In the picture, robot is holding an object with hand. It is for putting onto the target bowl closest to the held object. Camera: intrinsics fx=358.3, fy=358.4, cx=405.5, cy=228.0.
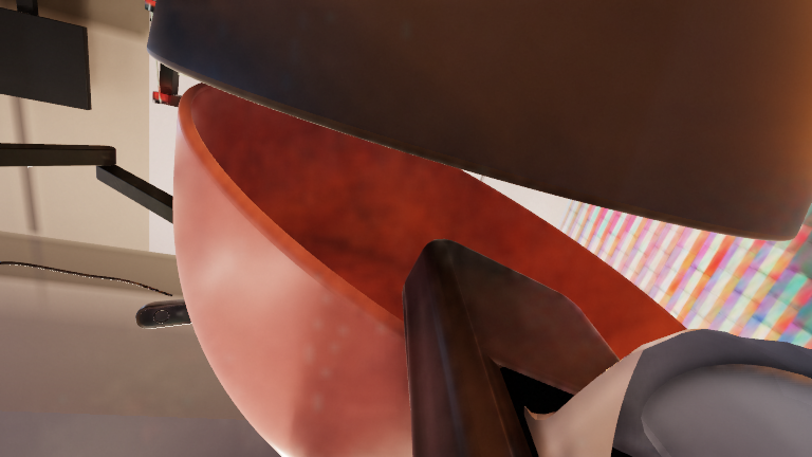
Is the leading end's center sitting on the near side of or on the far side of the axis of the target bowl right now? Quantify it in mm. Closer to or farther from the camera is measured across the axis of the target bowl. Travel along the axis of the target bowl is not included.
Unclear from this view: probably between 26.0 mm to the near side and 7.0 mm to the near side. I'd look again from closer, or from another side.
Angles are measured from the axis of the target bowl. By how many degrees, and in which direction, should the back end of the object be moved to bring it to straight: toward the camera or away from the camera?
4°, away from the camera
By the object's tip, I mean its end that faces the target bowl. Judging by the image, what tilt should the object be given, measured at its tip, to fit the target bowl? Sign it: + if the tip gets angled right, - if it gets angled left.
-13°
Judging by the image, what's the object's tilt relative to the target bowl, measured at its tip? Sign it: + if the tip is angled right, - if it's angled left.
13°
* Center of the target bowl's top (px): x=459, y=125
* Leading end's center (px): x=474, y=207
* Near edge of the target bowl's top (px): x=408, y=156
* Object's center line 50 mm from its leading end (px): x=404, y=319
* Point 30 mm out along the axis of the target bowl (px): x=434, y=206
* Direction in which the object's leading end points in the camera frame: [0.47, -0.82, -0.32]
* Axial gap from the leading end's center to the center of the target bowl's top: 23.4 mm
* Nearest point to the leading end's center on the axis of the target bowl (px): x=439, y=190
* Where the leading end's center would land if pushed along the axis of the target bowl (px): x=498, y=138
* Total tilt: 13°
